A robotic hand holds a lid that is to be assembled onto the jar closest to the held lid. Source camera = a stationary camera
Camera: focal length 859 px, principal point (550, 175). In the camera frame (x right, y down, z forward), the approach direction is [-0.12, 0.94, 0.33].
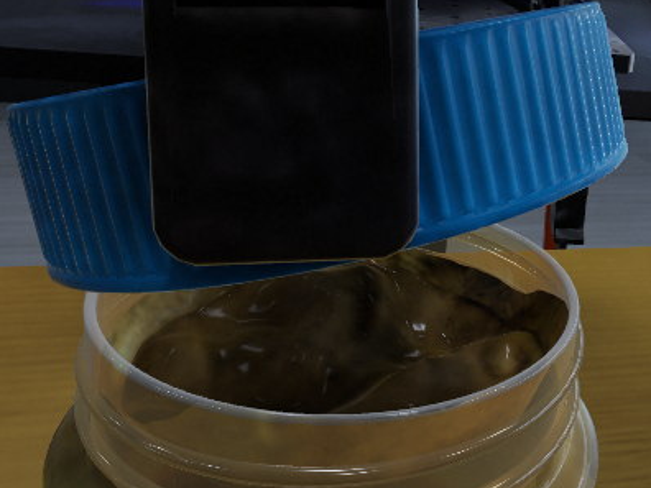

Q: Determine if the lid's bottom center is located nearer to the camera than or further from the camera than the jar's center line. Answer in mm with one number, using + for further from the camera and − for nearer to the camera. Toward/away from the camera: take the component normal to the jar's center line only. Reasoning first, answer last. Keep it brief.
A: Bottom at (356, 193), jar at (348, 279)
Gap along the axis ≈ 12.3 mm
Pushed straight on, it lands at (352, 277)
Its miss has a component of 1.9 px further from the camera
Scale that way ≈ 3.32 px/mm
Offset = 1.9 / 3.32 = 0.6 mm
=> 0.6
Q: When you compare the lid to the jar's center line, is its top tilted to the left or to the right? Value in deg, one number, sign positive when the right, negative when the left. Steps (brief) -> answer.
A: Bottom at (356, 193)
10 mm back along its center line: (339, 119)
If it were straight, that would be at (359, 121)
The difference has a component of 19.9 px to the left
At about 7.95 px/mm, that's 19.9 / 7.95 = 2.5 mm
Its top leans asin(2.5 / 10) = 14° that way, so its bottom points to the right
=> -14
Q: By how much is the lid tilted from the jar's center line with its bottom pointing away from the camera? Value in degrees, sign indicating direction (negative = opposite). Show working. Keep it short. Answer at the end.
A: If it were straight, the lid would be seen about 69° from end-on
It's seen about 80° from end-on
Its top leans 80 - 69 = 11° further from the camera, so its bottom points nearer to the camera
=> -11
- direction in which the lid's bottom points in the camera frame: [0.17, 0.97, 0.19]
